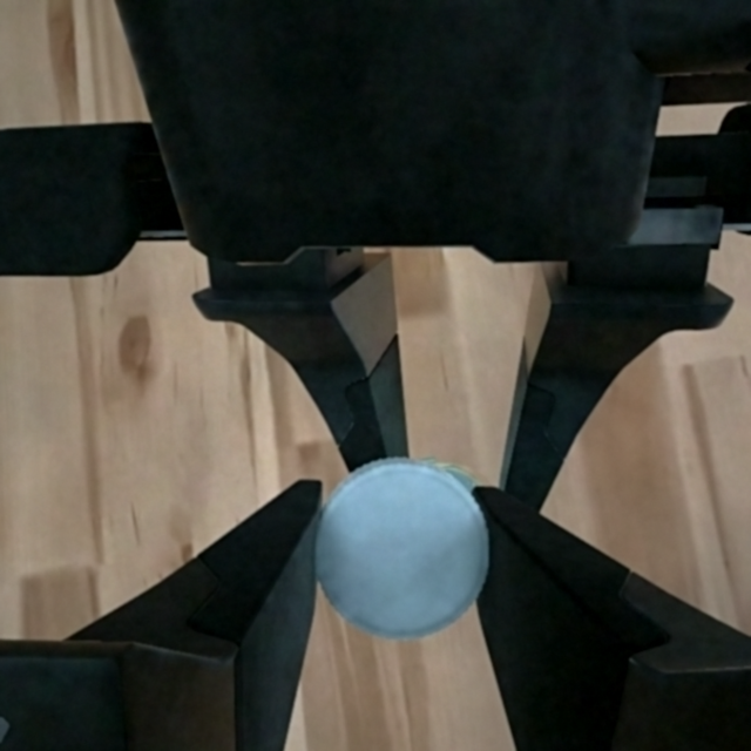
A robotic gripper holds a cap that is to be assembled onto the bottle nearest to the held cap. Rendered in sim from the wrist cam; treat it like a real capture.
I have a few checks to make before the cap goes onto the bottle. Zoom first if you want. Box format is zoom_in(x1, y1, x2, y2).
zoom_in(250, 360, 550, 660)
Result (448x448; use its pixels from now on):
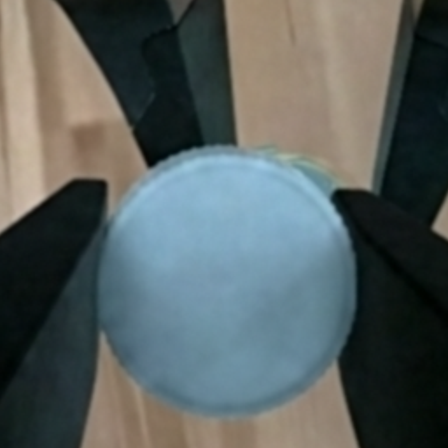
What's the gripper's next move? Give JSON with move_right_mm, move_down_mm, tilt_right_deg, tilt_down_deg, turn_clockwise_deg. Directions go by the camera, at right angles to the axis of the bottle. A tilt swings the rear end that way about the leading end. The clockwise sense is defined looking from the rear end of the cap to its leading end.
{"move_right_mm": 4.4, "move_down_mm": -1.0, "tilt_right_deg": -12, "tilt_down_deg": -8, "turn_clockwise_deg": 0}
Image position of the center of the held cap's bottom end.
(222, 270)
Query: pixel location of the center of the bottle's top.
(276, 249)
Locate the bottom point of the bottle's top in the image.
(277, 350)
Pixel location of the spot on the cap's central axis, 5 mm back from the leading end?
(226, 282)
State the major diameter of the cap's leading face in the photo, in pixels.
252
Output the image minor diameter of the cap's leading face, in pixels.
248
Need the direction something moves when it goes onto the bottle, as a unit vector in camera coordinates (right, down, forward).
[0.18, 0.15, 0.97]
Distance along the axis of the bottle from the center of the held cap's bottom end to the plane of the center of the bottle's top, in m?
Hard to tell when looking along the axis: probably 0.0030 to 0.0160 m. A look from the side would help.
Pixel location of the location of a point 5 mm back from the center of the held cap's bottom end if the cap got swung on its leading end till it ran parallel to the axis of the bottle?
(215, 275)
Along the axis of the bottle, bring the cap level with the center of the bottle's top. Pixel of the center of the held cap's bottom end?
(239, 257)
